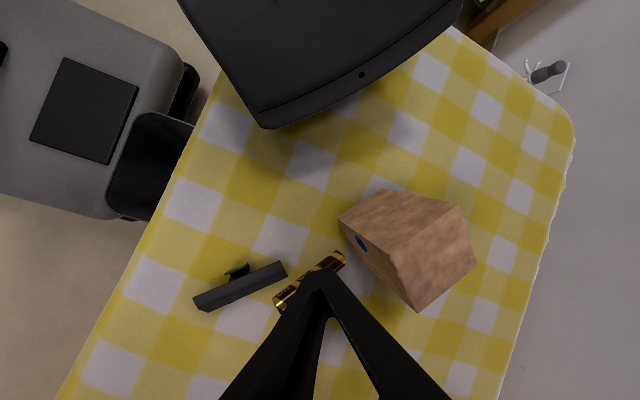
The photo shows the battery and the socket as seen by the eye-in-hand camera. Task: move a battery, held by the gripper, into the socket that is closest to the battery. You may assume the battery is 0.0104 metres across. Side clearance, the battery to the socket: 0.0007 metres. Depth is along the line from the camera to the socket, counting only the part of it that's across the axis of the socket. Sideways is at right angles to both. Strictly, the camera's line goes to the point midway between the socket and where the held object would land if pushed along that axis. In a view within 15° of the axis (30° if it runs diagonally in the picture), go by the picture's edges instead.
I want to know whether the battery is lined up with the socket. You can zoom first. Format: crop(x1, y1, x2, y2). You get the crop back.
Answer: crop(280, 200, 380, 300)
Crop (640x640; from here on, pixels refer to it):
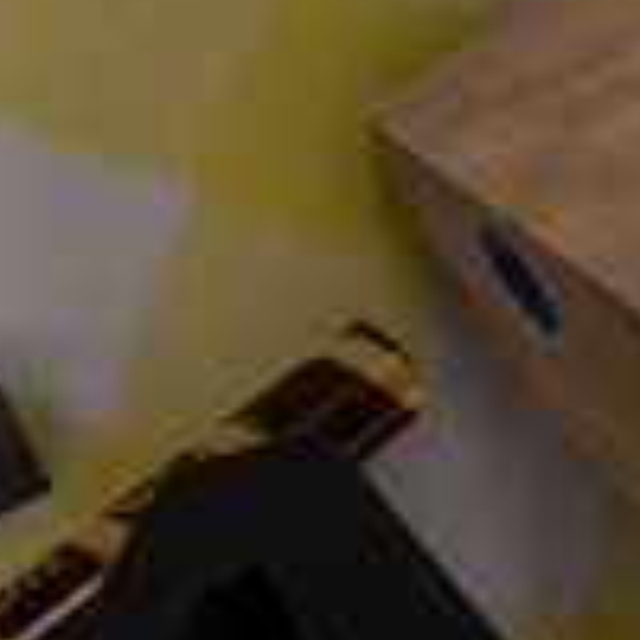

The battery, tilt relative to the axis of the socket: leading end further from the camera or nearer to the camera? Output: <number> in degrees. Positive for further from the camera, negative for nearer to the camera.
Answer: 12

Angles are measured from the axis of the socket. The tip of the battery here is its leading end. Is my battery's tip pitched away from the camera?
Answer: Yes.

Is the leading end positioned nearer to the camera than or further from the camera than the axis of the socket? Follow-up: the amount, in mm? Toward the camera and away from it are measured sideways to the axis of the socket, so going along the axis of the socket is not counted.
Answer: Can't tell exactly from this view: probably between 6.0 mm nearer and 6.0 mm further. A closer look or another angle would help.

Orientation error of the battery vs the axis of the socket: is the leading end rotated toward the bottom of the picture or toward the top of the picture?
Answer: Up

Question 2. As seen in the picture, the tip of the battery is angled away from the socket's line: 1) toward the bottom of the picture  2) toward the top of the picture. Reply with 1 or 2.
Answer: 2

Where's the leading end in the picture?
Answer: (403, 356)

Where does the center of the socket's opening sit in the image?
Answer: (517, 278)

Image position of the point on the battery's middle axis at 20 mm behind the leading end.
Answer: (227, 493)

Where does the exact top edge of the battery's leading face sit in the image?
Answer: (370, 311)

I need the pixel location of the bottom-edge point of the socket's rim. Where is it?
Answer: (557, 334)

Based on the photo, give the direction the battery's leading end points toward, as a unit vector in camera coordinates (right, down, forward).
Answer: [0.79, -0.49, 0.36]

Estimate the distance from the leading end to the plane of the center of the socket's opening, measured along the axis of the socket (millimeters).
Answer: 12.6

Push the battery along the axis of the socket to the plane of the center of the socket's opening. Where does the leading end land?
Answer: (513, 279)

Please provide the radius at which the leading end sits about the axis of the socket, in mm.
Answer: 1.6
